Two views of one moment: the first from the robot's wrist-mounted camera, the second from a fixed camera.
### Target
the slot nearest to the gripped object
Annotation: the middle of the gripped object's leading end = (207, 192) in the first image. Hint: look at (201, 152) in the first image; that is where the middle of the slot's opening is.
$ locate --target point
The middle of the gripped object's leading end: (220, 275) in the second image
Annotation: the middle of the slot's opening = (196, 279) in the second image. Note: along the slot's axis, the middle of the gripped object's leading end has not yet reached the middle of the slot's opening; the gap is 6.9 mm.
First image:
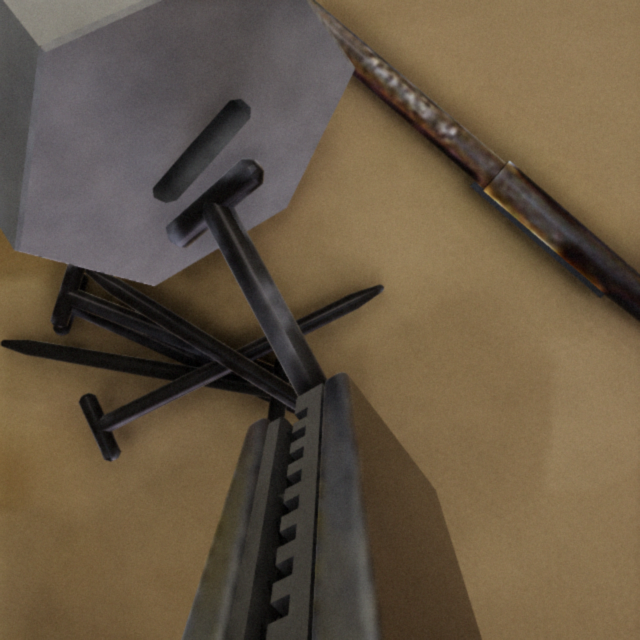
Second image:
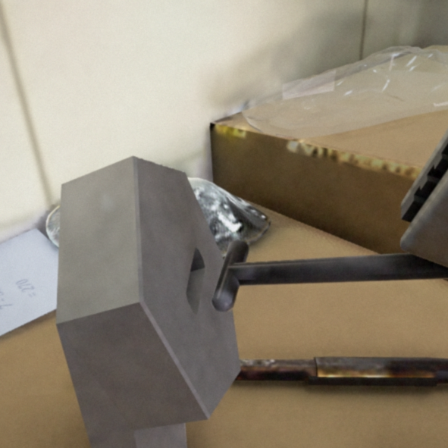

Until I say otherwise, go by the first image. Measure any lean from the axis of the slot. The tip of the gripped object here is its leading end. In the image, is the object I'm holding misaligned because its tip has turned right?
Yes
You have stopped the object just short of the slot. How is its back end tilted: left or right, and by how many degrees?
Left, 11°
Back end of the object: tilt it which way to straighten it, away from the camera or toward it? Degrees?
Toward the camera, 9°
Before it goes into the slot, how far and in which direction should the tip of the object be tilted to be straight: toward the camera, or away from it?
9° away from the camera
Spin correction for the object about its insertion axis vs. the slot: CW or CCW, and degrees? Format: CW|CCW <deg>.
CW 9
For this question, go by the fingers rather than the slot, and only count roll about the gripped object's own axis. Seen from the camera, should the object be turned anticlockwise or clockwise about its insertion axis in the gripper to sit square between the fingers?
Clockwise
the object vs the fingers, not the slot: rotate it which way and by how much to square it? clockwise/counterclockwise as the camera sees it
clockwise, 10°
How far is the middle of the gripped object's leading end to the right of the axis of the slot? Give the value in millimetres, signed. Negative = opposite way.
-3
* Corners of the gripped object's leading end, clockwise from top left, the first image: (157, 226), (242, 150), (259, 156), (176, 229)
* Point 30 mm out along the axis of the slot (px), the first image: (312, 282)
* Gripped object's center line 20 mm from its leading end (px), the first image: (265, 300)
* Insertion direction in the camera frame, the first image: [-0.60, -0.72, 0.34]
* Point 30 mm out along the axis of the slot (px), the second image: (327, 243)
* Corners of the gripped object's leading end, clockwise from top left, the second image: (227, 238), (233, 251), (213, 315), (207, 302)
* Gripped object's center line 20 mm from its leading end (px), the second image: (313, 271)
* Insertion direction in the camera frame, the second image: [-0.90, 0.24, 0.37]
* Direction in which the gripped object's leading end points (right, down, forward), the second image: [-0.88, 0.03, 0.48]
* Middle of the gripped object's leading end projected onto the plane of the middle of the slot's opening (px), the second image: (192, 282)
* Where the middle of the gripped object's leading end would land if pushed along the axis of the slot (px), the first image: (184, 164)
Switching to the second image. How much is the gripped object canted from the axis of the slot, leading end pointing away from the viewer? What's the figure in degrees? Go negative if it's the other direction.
7
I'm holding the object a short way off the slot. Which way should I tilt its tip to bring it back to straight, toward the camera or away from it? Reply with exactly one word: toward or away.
toward
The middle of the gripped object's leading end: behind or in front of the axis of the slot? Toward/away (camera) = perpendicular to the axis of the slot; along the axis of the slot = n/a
In front
